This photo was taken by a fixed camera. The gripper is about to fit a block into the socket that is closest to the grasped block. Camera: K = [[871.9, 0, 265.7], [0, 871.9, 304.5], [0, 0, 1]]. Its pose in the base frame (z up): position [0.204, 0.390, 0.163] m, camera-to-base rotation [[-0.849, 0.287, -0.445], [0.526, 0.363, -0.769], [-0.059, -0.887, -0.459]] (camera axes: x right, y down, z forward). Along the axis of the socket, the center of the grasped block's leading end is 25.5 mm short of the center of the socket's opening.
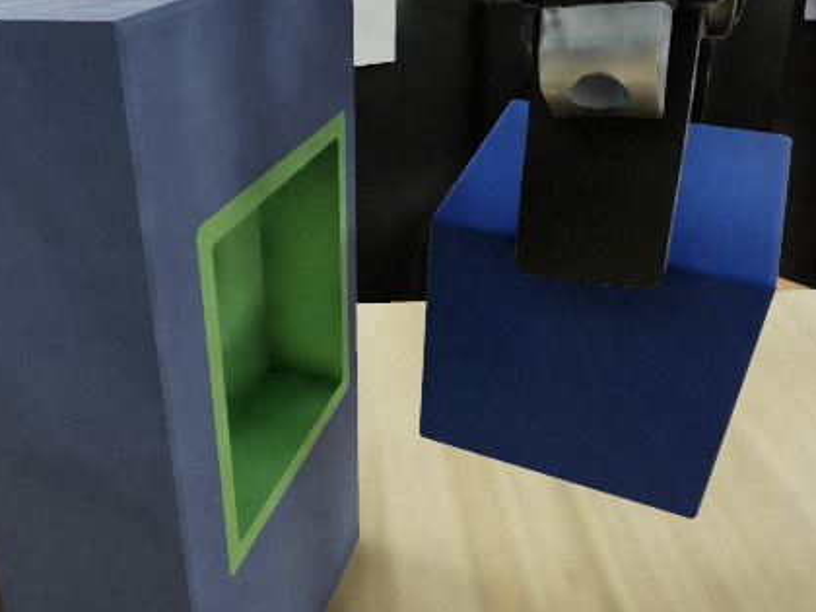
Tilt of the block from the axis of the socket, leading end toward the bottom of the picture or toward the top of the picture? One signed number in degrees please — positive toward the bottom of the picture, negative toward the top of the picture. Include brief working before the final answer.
Leading end at (465, 265)
50 mm back along its center line: (739, 324)
If it were straight, that would be at (743, 297)
The difference has a component of 28.3 px toward the bottom of the picture
At about 5.59 px/mm, that's 28.3 / 5.59 = 5.1 mm
Its tail end leans asin(5.1 / 50) = 6° that way, so its leading end points toward the top of the picture
Answer: -6
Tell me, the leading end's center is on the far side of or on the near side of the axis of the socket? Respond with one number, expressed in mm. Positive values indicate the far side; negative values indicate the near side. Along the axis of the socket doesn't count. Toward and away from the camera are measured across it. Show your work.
Leading end at (465, 265), socket at (291, 327)
Gap along the axis ≈ 25.5 mm
Pushed straight in, it lands at (344, 251)
Its miss has a component of 42.2 px to the far side
Scale that way ≈ 1.6 px/mm
Offset = 42.2 / 1.6 = 26.4 mm
Answer: 26.4
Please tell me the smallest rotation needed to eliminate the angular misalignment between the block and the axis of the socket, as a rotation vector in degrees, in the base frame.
[3, 2, 5]
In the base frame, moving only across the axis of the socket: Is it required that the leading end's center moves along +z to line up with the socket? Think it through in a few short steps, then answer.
Move toward the bottom of the picture ≈ 16.3 mm, along [0.38, 0.27, -0.88]
Move to the far side ≈ -26.4 mm, along [-0.72, -0.51, -0.47]
z: 16.3 × -0.88 + -26.4 × -0.47 = -1.9 mm
Answer: No
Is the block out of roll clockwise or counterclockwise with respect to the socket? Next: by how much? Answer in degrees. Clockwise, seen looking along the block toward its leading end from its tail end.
9° counterclockwise
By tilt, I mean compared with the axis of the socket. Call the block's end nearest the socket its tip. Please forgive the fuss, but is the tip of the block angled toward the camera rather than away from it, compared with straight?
No
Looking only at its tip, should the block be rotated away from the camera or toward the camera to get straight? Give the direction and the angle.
Toward the camera, 2°
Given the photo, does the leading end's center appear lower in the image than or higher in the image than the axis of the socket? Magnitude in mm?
16.3 mm higher
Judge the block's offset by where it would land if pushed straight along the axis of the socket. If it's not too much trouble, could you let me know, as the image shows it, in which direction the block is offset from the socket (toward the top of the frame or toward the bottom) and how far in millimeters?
Toward the top of the frame, 16.3 mm
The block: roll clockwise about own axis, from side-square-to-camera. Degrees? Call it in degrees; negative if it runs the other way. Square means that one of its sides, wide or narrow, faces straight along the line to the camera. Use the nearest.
-35
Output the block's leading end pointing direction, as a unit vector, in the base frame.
[0.50, -0.86, 0.07]
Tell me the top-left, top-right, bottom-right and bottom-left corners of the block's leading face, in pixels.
(511, 96), (490, 297), (417, 438), (428, 217)
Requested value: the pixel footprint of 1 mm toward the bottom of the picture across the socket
5.4
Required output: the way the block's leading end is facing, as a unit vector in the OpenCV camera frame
[-0.88, -0.23, 0.41]
